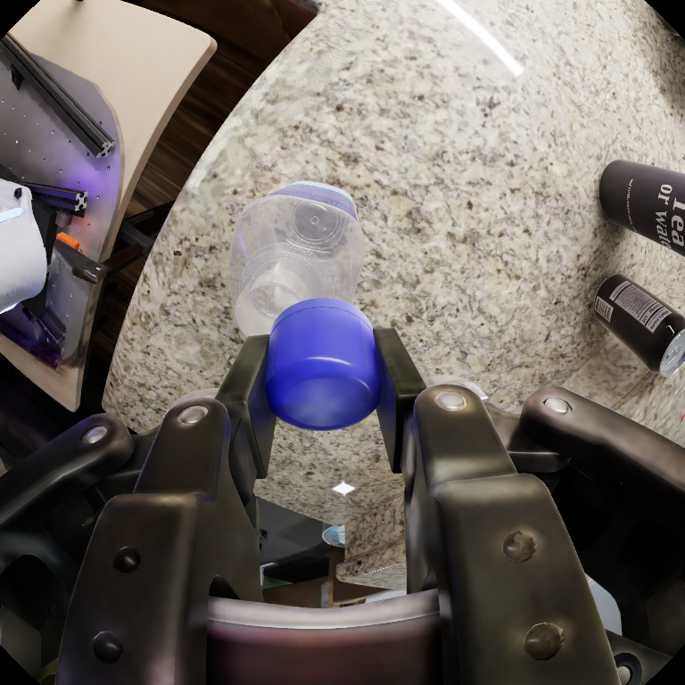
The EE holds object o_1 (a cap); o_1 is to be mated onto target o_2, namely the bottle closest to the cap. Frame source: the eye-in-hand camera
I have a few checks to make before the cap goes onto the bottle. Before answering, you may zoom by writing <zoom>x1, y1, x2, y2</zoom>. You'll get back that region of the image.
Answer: <zoom>210, 230, 500, 520</zoom>
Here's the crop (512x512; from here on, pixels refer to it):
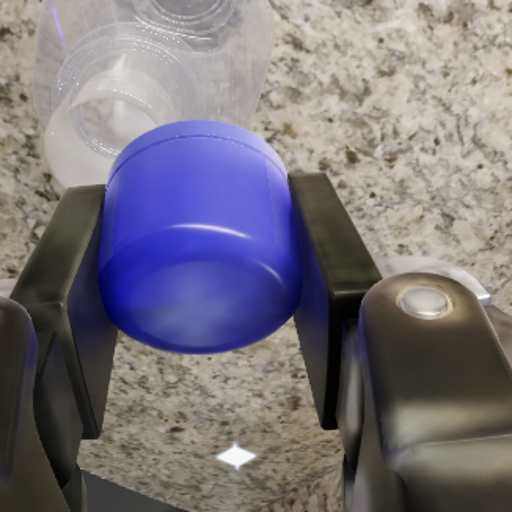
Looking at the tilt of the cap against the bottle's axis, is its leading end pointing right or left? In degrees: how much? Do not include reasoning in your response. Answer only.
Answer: 7° left
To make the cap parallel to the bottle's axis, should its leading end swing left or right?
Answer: Right
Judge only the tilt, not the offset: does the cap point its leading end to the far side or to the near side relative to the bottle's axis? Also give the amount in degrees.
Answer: 9° to the near side
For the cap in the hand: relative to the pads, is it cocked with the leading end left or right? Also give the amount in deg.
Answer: 1° right
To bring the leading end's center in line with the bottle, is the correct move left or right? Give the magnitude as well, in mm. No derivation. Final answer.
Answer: 17 mm left
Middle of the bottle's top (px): (108, 152)
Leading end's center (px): (197, 194)
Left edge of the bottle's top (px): (44, 136)
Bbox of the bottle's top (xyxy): [44, 90, 175, 208]
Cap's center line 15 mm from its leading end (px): (199, 262)
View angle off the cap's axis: 42°
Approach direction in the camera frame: [0.00, -0.54, 0.84]
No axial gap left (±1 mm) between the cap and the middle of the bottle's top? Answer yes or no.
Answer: No
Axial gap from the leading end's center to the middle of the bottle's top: 10 mm
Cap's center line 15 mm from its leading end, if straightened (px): (191, 249)
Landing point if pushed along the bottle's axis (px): (201, 164)
